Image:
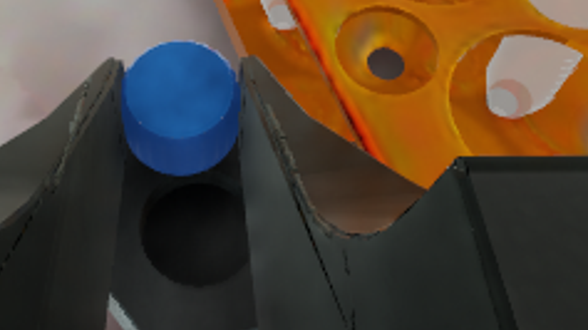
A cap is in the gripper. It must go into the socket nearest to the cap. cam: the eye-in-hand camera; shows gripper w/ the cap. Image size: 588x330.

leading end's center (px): [181, 119]
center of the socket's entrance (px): [198, 225]
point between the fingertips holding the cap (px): [178, 49]
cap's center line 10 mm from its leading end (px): [179, 94]
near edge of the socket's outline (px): [202, 286]
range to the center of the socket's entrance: 16.2 cm
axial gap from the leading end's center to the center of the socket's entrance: 0.0146 m
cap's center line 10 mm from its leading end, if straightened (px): [179, 94]
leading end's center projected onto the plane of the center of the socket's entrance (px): [183, 152]
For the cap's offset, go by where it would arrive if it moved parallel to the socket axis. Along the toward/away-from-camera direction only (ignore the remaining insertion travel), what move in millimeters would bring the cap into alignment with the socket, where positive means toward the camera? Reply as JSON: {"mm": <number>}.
{"mm": 14.8}
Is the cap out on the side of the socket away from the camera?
Yes
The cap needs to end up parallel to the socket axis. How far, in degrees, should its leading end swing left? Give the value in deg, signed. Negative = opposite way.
-0.1
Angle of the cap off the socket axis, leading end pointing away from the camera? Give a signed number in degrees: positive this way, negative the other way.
0.2
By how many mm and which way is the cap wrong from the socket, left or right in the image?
2.0 mm left
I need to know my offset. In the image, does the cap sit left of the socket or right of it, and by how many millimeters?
Left of it, 2.0 mm
